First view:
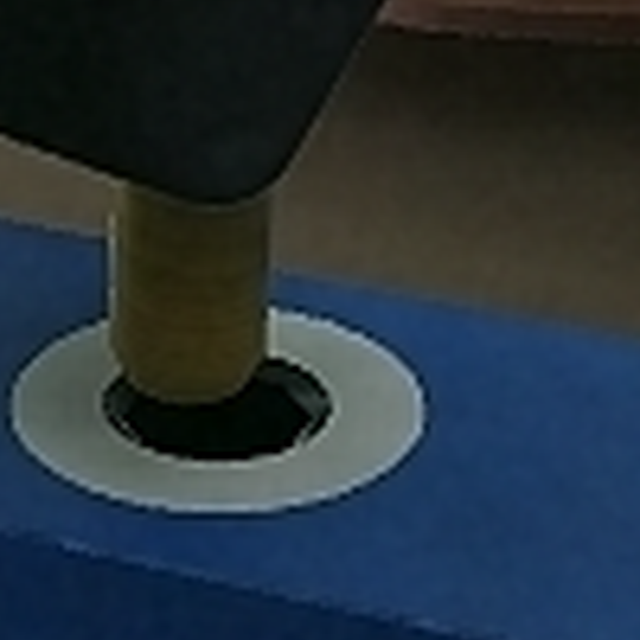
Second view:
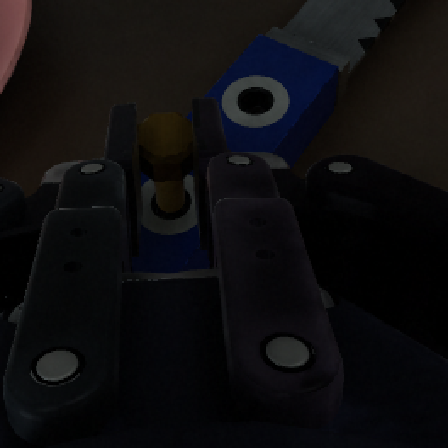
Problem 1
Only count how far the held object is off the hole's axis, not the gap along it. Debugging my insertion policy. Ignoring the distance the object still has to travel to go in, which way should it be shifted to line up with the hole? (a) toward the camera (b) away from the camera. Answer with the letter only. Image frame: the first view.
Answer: b

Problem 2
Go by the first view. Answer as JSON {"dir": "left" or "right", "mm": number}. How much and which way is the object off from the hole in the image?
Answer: {"dir": "left", "mm": 1.6}

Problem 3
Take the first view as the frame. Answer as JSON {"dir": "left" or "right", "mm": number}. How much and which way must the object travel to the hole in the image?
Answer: {"dir": "right", "mm": 1.6}

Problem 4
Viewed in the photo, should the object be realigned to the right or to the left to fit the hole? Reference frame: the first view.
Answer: Right

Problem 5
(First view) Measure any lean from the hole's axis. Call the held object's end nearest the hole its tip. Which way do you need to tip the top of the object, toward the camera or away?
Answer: away

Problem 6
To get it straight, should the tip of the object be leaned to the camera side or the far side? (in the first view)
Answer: Lean it 4.0° to the camera side.
